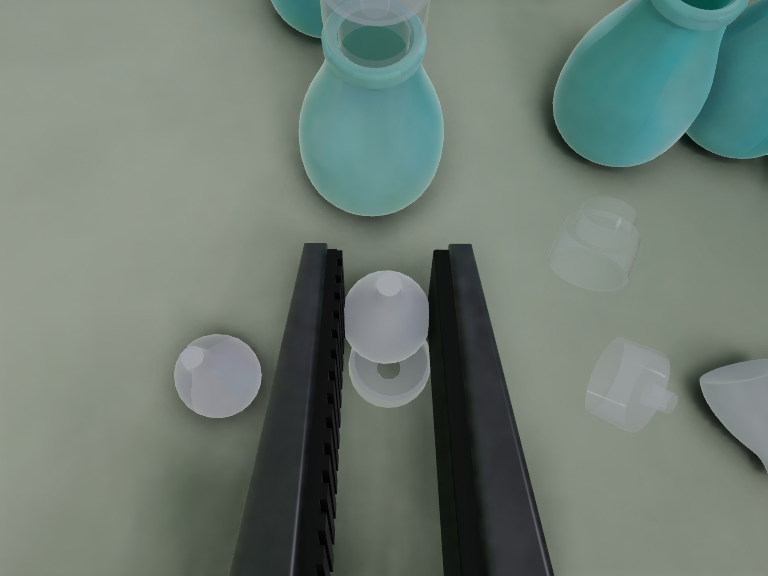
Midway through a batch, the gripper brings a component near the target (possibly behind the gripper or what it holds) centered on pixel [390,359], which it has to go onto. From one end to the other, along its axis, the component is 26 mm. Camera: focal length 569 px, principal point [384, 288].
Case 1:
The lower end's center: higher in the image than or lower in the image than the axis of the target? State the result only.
Higher
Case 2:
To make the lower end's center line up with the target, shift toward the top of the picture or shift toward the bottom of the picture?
Down
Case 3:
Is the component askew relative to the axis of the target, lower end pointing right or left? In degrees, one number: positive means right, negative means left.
1
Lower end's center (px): [385, 321]
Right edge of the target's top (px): [432, 359]
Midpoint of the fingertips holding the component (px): [387, 288]
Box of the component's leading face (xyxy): [342, 280, 429, 364]
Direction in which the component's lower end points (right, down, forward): [-0.02, 0.32, 0.95]
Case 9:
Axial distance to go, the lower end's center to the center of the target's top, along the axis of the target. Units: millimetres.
Hard to tell from nearly end-on: about 0 to 9 mm. A look from the side would settle it.
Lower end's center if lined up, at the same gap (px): [392, 352]
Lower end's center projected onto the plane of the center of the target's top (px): [384, 328]
